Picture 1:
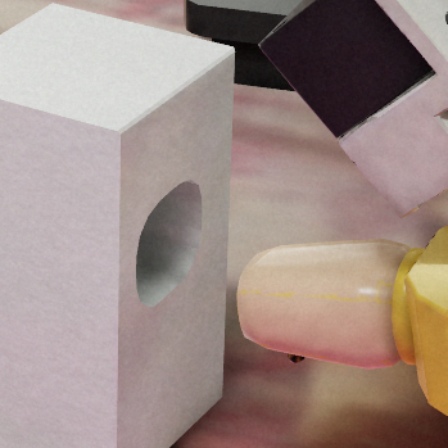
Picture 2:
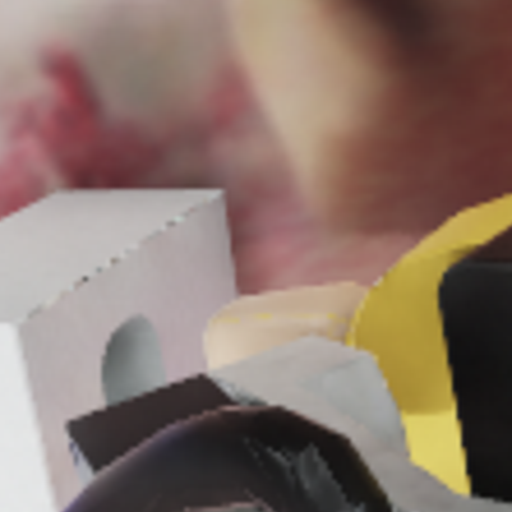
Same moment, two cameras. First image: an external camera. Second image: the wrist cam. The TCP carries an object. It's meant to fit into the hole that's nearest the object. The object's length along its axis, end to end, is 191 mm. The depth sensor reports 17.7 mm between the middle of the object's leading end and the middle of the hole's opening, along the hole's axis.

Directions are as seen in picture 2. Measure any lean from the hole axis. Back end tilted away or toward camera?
toward
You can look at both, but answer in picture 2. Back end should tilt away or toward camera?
away
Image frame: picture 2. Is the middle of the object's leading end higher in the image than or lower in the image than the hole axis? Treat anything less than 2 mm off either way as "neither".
higher
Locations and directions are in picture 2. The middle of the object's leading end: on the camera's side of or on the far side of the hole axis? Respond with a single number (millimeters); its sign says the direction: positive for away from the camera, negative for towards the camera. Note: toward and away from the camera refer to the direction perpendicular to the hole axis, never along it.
6.9
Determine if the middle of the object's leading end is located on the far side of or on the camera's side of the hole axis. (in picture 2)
far side
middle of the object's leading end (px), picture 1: (251, 295)
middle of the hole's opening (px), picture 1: (169, 242)
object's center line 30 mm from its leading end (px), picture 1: (385, 304)
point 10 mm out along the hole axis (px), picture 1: (211, 255)
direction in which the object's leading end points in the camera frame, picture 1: [-0.87, -0.03, 0.49]
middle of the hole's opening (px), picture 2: (135, 384)
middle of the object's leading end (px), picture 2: (228, 350)
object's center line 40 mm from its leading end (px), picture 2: (395, 356)
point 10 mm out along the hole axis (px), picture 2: (178, 387)
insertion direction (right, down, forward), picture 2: [-0.93, -0.05, 0.37]
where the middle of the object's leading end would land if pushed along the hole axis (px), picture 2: (153, 347)
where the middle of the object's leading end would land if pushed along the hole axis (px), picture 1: (179, 273)
